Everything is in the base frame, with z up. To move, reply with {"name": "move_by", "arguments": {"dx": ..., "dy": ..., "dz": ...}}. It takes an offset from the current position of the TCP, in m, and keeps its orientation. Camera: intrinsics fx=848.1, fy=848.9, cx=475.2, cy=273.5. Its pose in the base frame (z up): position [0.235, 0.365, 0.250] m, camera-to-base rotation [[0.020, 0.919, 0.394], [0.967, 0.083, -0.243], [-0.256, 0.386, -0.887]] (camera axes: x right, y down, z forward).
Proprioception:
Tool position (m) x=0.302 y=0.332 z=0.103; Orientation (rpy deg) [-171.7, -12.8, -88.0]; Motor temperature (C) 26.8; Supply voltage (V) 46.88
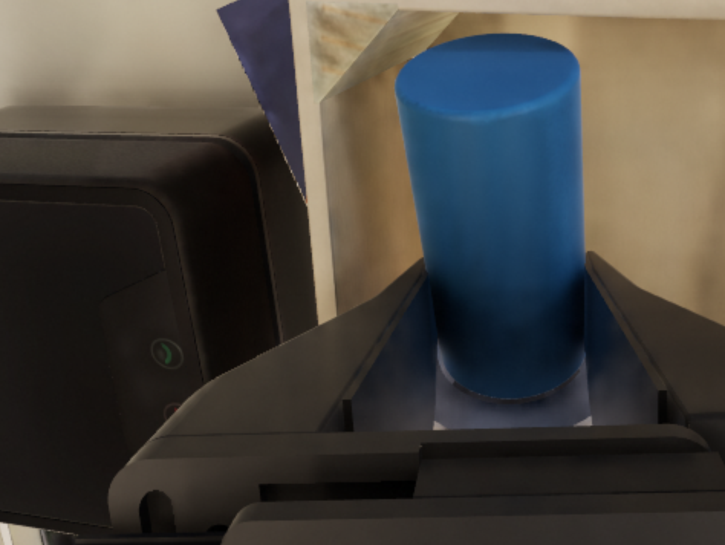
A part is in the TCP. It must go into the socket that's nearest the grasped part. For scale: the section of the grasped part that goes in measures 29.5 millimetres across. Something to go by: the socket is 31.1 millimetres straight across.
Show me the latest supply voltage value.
46.88 V
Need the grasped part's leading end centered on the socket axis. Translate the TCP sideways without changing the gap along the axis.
{"name": "move_by", "arguments": {"dx": -0.001, "dy": -0.001, "dz": -0.003}}
